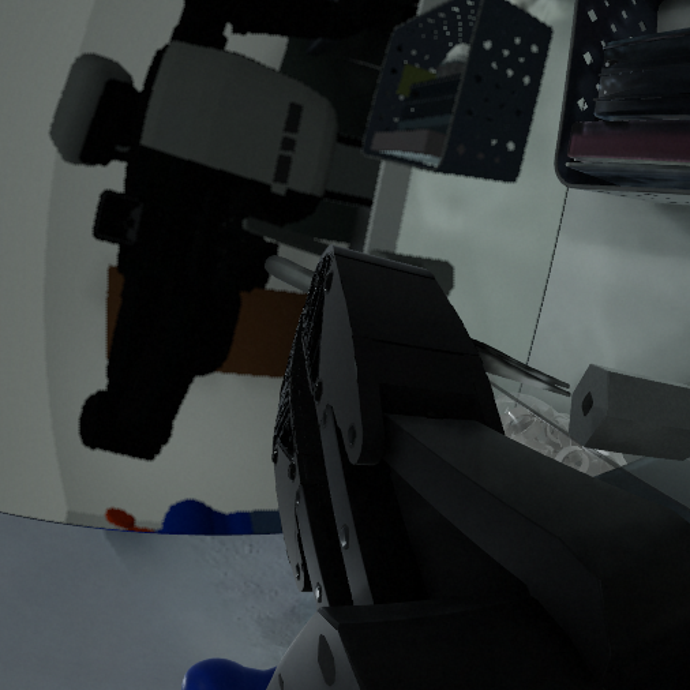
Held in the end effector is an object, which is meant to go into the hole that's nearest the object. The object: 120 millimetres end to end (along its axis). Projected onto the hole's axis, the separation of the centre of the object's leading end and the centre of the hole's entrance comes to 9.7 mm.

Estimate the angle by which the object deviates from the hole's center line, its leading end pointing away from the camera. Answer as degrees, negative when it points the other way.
0

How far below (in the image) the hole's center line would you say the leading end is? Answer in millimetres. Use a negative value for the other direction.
-3.6

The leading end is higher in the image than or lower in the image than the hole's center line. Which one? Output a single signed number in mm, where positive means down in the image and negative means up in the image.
-3.6

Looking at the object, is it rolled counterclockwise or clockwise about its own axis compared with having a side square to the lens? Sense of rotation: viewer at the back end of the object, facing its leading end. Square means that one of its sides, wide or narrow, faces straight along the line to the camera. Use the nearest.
Clockwise

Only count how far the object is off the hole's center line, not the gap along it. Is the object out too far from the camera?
No

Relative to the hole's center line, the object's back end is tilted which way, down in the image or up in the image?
Up

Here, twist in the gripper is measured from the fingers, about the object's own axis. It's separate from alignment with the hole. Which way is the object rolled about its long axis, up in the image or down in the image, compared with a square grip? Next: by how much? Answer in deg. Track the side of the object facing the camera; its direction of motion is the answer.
Hard to tell from this view: somewhere between 5° down and 42° down. I'd look again from closer, or from another side.

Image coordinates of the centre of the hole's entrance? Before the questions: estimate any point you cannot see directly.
[587, 404]

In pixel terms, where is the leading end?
[569, 390]

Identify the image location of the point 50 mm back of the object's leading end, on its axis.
[445, 342]

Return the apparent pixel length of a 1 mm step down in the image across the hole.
2.6

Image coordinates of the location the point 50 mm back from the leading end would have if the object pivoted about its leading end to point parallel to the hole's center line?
[440, 358]

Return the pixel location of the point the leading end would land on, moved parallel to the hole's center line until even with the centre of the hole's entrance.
[592, 395]

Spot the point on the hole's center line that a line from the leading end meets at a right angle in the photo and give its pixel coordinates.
[564, 399]
